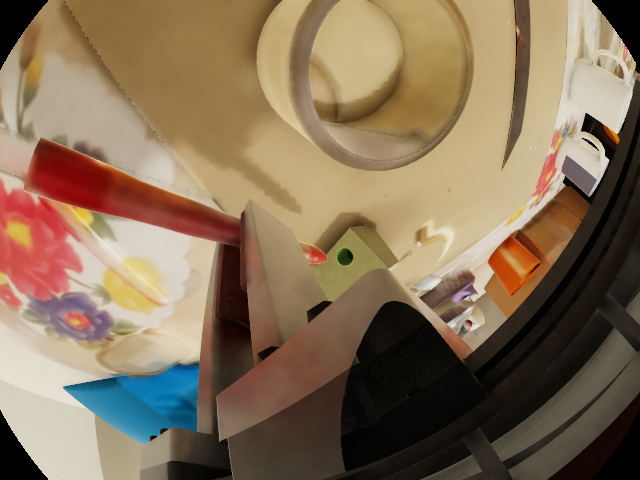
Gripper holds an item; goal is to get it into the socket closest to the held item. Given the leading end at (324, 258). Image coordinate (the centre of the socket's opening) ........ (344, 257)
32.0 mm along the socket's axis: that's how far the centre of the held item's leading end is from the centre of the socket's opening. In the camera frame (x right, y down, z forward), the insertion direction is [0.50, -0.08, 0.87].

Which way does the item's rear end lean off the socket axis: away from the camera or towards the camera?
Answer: towards

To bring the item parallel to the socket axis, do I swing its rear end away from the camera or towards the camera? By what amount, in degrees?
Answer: away, 9°

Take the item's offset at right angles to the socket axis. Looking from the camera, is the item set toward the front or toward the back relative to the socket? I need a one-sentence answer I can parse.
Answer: It is set toward the front.

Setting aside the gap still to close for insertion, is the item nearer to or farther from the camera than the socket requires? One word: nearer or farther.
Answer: nearer

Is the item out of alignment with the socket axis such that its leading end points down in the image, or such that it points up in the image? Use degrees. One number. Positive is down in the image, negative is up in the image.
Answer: 13

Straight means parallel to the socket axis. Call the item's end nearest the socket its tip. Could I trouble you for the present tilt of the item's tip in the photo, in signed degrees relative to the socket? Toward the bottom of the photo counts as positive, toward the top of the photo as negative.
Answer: +13°

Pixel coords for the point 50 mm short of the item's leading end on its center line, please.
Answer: (279, 245)

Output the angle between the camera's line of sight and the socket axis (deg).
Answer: 25°

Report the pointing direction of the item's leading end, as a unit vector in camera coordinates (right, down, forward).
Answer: [0.43, 0.19, 0.89]

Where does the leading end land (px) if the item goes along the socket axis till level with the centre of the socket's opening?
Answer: (345, 252)
